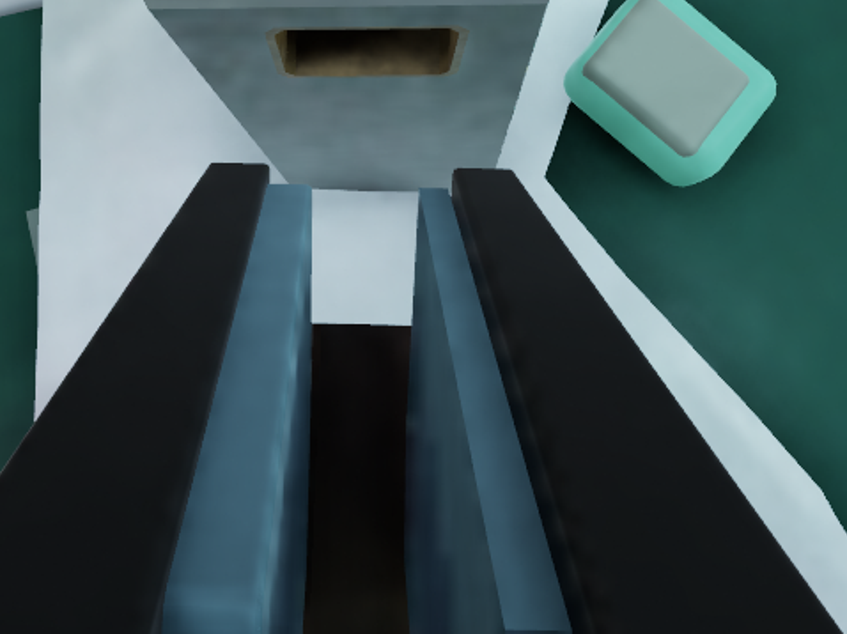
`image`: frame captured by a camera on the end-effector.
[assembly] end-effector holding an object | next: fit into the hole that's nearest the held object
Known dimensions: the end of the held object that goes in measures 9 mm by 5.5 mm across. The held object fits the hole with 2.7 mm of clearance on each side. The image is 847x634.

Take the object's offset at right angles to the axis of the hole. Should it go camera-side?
Yes.
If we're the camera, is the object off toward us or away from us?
away from us
